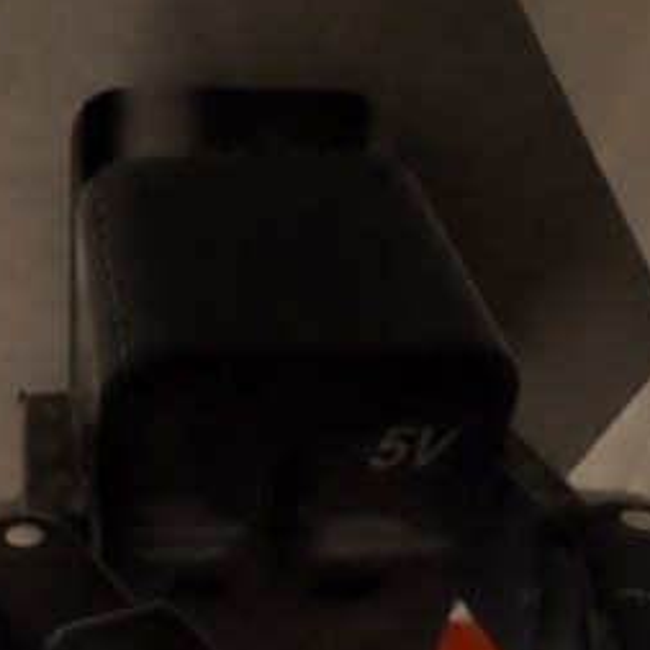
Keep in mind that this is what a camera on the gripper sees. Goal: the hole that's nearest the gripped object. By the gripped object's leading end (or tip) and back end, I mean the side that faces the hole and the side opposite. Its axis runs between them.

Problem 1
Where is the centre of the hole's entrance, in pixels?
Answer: (221, 320)
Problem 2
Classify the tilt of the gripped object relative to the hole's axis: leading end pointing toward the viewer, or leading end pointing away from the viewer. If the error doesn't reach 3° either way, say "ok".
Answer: toward
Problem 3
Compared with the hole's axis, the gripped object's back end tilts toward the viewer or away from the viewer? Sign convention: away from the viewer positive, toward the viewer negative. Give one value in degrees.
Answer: 21
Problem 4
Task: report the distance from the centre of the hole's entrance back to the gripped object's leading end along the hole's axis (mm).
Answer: 18 mm
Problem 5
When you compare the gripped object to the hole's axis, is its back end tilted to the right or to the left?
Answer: right
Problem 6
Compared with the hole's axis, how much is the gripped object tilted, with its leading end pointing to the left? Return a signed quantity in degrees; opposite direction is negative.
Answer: 6
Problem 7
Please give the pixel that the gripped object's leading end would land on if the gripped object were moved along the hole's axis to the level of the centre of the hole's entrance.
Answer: (224, 317)
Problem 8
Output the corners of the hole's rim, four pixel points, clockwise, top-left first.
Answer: (71, 85), (398, 90), (360, 538), (67, 518)
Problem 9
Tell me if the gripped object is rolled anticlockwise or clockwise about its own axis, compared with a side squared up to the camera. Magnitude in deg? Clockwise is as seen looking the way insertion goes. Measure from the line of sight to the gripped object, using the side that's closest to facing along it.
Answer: clockwise, 15°
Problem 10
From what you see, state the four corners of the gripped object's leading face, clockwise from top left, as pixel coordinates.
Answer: (77, 156), (425, 146), (346, 515), (74, 522)
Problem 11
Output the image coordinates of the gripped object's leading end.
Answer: (228, 357)
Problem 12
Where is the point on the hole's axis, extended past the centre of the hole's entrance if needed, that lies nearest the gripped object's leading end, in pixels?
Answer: (224, 359)
